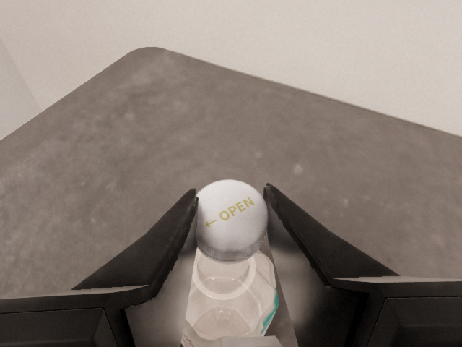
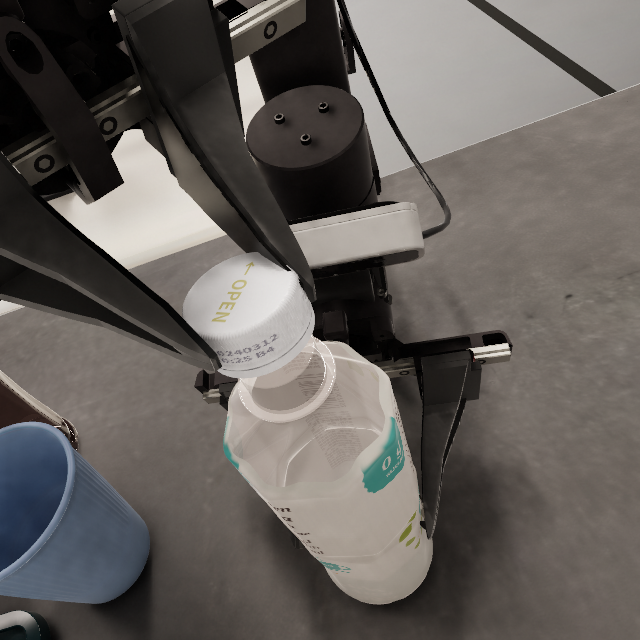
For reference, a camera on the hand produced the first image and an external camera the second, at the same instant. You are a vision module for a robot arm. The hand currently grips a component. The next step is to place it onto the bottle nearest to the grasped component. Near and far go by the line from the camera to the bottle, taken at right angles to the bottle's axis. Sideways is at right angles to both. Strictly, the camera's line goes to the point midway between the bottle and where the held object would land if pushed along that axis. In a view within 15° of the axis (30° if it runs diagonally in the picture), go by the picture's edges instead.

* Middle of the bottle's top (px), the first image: (223, 253)
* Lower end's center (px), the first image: (228, 228)
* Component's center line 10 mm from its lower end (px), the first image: (228, 218)
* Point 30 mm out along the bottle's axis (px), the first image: (224, 218)
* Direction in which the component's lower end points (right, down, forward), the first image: [-0.01, 0.55, 0.84]
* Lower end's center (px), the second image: (260, 331)
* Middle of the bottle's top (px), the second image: (273, 350)
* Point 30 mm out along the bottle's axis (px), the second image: (236, 282)
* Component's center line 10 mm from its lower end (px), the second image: (245, 305)
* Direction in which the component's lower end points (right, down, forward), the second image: [0.28, 0.66, 0.69]
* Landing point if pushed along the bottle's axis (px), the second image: (276, 363)
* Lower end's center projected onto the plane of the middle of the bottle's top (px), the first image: (227, 244)
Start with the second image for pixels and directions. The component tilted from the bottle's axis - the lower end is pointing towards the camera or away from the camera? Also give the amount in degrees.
6 deg towards
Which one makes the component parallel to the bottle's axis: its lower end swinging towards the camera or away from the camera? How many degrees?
6 deg away
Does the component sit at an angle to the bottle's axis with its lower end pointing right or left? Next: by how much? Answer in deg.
1 deg right
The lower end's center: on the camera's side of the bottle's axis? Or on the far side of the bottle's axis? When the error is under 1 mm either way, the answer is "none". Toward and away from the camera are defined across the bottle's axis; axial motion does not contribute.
Camera's side
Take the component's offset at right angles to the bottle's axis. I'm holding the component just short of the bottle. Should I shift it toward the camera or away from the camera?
I should shift it away from the camera.
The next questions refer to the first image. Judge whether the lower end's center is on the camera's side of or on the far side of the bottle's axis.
Far side
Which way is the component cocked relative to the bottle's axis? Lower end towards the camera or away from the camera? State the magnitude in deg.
6 deg away
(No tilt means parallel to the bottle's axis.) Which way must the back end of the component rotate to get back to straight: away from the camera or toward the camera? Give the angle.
Away from the camera, 6°
